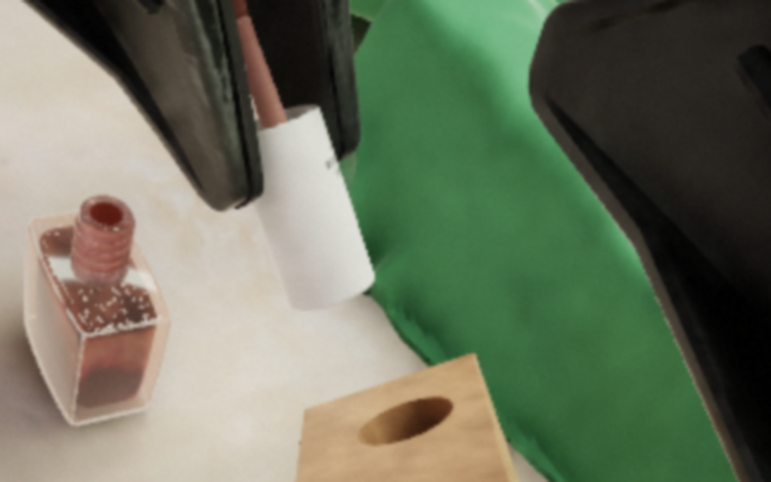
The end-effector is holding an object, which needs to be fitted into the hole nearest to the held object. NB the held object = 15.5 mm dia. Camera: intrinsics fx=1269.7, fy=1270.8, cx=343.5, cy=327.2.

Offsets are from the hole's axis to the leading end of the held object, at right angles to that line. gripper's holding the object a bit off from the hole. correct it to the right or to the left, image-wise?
to the right
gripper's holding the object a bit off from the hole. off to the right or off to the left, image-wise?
to the left
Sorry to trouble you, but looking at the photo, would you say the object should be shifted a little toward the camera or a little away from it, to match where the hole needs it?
toward
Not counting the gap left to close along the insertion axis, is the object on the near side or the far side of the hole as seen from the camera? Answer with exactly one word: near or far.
far
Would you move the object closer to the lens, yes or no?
Yes
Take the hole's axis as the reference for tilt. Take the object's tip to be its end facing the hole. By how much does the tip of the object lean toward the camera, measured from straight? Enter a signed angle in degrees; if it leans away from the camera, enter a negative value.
-3°
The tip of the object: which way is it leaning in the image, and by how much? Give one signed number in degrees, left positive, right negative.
2°
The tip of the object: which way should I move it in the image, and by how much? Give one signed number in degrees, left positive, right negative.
-2°
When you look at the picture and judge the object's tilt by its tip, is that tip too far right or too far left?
The tip is too far left.
